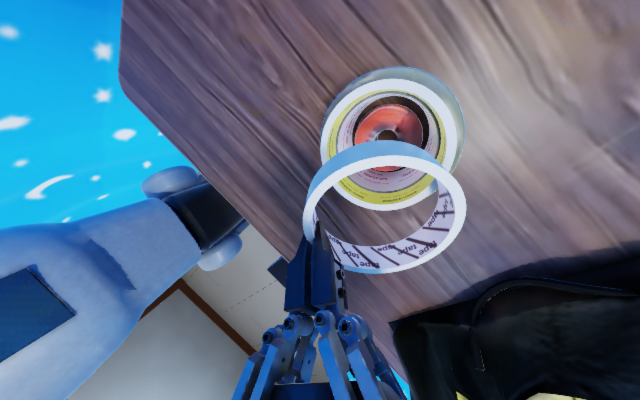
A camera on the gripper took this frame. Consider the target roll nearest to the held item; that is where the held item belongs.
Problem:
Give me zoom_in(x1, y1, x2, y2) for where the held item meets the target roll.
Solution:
zoom_in(210, 0, 580, 370)
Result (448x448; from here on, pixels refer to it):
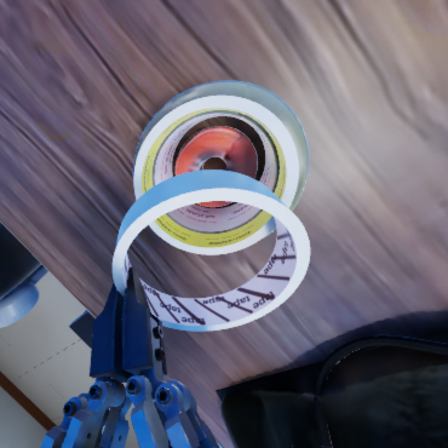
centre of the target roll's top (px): (205, 186)
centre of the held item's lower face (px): (198, 250)
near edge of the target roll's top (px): (237, 95)
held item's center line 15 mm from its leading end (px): (202, 267)
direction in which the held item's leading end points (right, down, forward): [0.07, -0.59, 0.81]
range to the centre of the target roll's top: 15.3 cm

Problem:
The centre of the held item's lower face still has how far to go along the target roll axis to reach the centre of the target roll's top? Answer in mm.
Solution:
Hard to tell when looking along the axis: roughly 15 to 31 mm. A look from the side would settle it.
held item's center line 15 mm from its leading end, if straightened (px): (194, 262)
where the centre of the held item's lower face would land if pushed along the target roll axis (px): (202, 235)

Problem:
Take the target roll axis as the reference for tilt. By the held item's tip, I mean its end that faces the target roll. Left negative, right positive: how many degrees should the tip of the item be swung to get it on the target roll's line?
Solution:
19°

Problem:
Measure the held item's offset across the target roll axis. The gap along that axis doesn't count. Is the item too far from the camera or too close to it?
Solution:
Too far from the camera, by 31.6 mm.

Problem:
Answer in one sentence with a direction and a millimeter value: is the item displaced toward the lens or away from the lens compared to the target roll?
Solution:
It is displaced 31.6 mm away from the lens.

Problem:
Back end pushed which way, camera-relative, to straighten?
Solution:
Toward the camera.

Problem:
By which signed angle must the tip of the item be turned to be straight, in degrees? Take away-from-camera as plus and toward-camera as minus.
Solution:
+6°
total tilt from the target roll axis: 20 degrees
